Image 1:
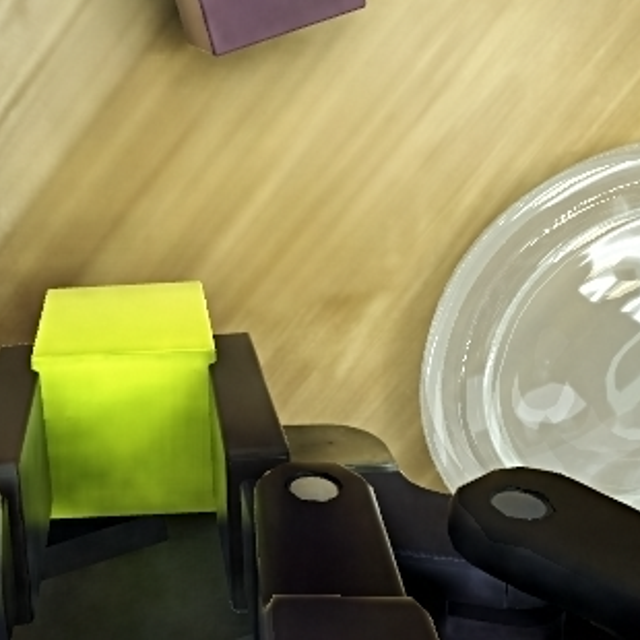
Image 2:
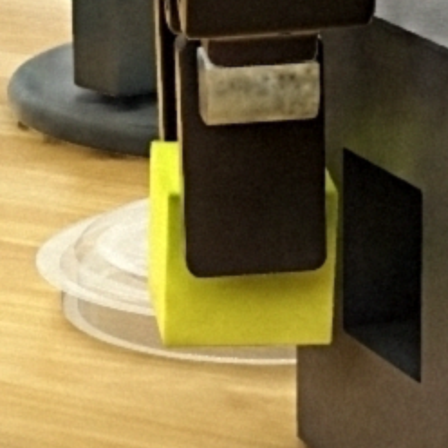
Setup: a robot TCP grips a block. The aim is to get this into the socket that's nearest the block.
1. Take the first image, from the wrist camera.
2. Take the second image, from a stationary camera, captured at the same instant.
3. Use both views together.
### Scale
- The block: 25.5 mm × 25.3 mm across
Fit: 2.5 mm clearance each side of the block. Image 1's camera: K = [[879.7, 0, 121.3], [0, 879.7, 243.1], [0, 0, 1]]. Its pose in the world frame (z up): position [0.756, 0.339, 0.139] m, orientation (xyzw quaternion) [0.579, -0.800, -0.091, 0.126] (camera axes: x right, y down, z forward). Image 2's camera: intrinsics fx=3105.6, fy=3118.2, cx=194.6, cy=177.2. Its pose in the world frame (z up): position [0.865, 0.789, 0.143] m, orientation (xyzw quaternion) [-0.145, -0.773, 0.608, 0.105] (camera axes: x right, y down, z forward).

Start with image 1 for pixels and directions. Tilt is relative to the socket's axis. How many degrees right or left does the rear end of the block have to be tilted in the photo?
13° left.
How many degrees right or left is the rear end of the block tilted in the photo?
13° right.
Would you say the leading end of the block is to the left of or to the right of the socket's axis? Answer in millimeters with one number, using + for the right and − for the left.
12.2
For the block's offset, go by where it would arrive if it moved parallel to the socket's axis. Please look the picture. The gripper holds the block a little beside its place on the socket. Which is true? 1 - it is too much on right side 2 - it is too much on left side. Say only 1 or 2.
1
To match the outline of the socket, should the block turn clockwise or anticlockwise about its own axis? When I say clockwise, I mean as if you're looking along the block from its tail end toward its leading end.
anticlockwise
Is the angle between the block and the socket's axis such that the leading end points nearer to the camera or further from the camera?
further
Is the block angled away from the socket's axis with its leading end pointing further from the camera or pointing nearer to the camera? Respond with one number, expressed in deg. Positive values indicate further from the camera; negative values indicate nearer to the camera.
3
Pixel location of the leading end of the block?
(133, 467)
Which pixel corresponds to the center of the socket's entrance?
(68, 510)
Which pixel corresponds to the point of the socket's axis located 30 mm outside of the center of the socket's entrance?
(5, 351)
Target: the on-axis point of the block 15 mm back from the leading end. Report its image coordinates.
(127, 383)
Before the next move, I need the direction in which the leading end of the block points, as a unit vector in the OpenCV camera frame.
[0.06, 0.94, 0.33]
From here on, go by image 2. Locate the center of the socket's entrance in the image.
(381, 263)
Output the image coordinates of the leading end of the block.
(322, 240)
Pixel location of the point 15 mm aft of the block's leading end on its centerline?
(229, 241)
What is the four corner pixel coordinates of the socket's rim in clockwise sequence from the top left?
(342, 146), (422, 190), (421, 384), (342, 330)
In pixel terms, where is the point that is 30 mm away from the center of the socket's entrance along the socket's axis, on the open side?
(201, 284)
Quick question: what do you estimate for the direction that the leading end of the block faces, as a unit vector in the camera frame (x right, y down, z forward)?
[0.99, -0.01, 0.12]
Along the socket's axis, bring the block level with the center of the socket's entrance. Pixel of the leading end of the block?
(349, 237)
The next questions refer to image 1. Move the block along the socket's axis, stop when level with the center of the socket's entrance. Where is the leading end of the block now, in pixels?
(141, 490)
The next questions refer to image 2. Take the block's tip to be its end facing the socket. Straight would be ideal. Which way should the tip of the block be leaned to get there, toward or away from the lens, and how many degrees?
Away from the lens, 13°
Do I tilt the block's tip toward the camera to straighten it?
No.
